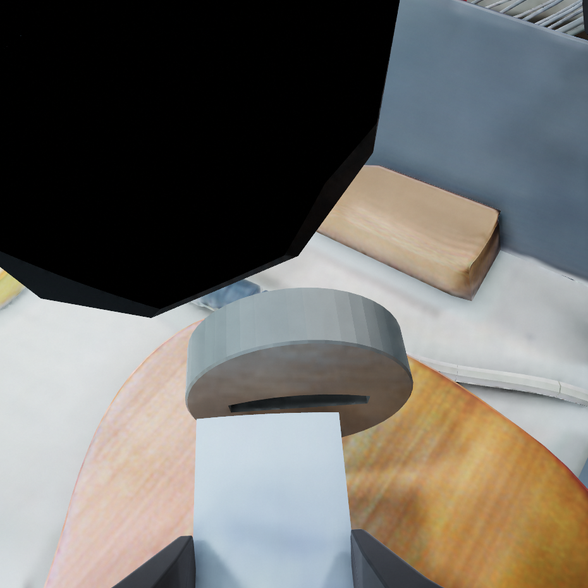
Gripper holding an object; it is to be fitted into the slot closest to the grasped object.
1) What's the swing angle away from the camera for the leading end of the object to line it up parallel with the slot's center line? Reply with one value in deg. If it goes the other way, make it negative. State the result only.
9
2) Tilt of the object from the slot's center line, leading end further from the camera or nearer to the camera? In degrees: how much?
9° nearer
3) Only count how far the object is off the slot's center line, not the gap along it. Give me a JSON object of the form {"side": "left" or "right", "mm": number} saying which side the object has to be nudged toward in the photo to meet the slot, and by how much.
{"side": "right", "mm": 8.3}
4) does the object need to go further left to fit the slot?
no
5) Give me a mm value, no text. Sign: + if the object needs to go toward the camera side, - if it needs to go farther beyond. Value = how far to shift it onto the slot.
-13.1
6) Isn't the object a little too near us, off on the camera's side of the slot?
Yes
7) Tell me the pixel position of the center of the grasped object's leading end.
(267, 415)
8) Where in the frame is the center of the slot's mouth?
(299, 401)
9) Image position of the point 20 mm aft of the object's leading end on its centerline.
(270, 504)
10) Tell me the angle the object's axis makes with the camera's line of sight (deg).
75
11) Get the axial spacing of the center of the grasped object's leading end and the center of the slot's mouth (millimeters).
9.2
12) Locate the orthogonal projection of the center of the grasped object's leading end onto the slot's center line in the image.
(302, 434)
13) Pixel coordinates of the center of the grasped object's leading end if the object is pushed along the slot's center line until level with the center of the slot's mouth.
(265, 381)
